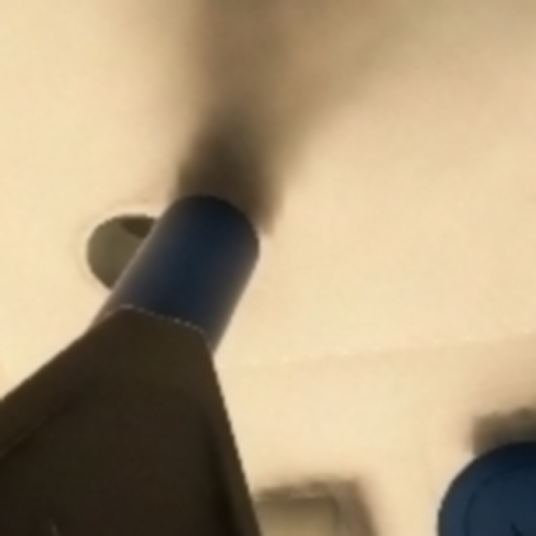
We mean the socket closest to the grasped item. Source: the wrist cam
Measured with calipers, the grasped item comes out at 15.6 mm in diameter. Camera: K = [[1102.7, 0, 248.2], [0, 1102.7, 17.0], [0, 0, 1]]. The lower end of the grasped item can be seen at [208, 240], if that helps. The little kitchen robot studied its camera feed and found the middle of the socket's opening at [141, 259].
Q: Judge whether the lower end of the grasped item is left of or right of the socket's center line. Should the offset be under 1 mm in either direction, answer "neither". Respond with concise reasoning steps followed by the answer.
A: Leading end at [208, 240], socket at [141, 259]
Gap along the axis ≈ 3.4 mm
Pushed straight in, it lands at [212, 224]
Its miss has a component of 59.5 px right
Scale that way ≈ 6.68 px/mm
Offset = 59.5 / 6.68 = 8.9 mm
Final answer: right
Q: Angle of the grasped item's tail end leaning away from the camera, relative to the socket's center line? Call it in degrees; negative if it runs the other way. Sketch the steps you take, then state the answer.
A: If it were straight, the grasped item would be seen about 42° from end-on
It's seen about 37° from end-on
Its tail end leans 42 - 37 = 5° closer to the camera, so its leading end points farther from the camera
Final answer: -5
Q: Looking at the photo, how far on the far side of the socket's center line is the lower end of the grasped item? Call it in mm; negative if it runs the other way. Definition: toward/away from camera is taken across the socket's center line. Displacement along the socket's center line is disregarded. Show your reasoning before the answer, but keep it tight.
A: Leading end at [208, 240], socket at [141, 259]
Gap along the axis ≈ 3.4 mm
Pushed straight in, it lands at [212, 224]
Its miss has a component of 51.6 px closer to the camera
Scale that way ≈ 5.06 px/mm
Offset = 51.6 / 5.06 = 10.2 mm
Final answer: -10.2
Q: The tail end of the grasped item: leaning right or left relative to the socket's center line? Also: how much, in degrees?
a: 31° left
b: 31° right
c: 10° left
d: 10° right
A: c
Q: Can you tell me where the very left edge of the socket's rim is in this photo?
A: [86, 245]
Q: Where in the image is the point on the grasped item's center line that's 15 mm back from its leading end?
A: [175, 301]
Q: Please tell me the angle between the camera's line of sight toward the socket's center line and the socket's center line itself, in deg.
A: 43°
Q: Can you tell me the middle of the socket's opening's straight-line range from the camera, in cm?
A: 17.2 cm
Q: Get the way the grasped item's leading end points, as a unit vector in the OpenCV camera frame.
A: [0.27, -0.35, 0.90]
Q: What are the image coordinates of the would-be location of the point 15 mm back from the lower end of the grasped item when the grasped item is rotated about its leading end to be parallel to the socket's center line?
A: [191, 315]
